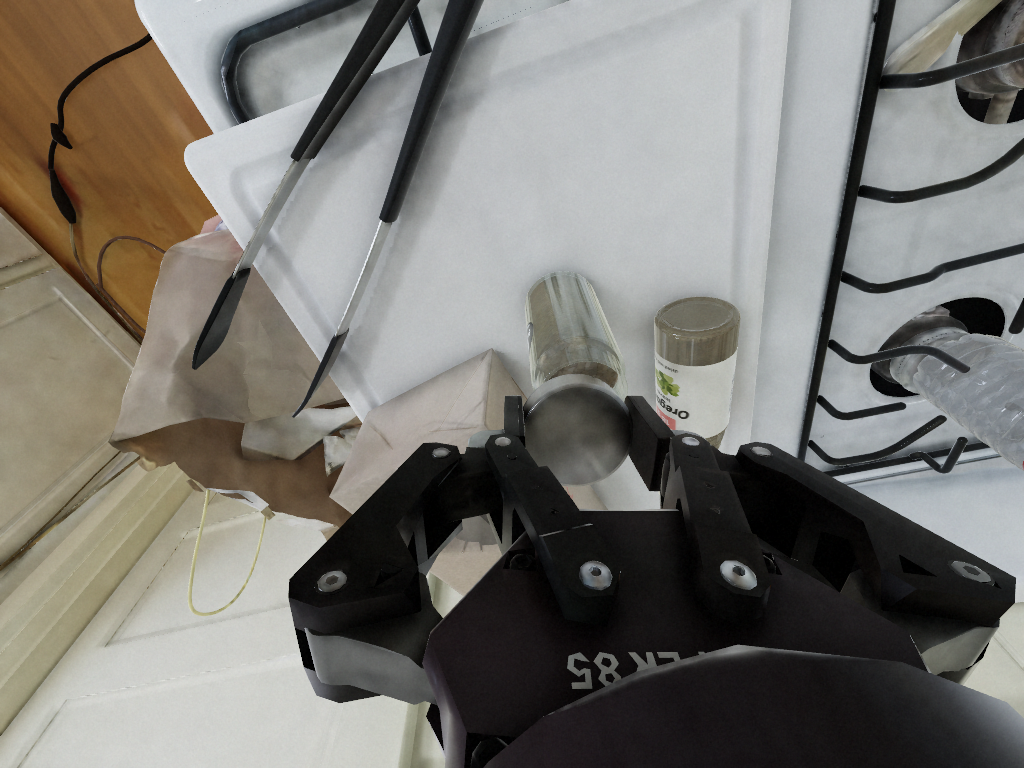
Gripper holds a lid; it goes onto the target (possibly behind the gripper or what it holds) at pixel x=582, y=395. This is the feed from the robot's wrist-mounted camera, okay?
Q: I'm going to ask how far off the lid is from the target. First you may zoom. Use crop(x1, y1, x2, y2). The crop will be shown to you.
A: crop(470, 320, 670, 520)
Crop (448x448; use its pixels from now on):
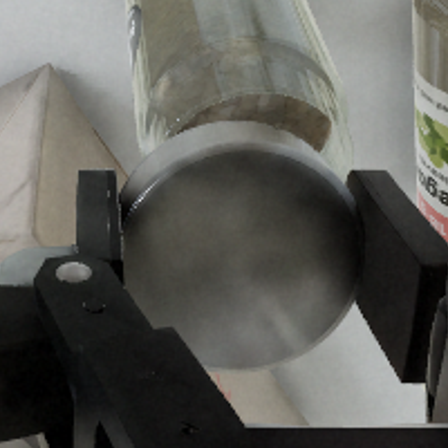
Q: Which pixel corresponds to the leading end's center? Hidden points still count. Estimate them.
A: [229, 235]
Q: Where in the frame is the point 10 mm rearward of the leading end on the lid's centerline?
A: [238, 256]
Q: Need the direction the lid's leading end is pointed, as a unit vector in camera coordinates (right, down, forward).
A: [-0.03, -0.29, 0.96]
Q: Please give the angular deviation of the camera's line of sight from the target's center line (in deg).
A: 40°
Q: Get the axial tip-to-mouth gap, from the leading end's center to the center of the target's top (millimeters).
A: 11.6 mm
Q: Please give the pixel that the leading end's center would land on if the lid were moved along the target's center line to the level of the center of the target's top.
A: [221, 195]
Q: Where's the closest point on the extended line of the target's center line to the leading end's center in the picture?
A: [262, 209]
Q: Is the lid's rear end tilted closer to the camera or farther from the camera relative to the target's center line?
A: Closer
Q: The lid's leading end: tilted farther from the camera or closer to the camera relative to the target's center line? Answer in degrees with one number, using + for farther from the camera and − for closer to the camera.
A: +19
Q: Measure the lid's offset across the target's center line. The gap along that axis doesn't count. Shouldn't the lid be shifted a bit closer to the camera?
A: Yes
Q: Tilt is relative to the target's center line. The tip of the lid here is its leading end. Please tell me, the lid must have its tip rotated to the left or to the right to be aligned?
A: To the right.
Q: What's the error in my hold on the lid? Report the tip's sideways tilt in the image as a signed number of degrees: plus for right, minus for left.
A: -6°
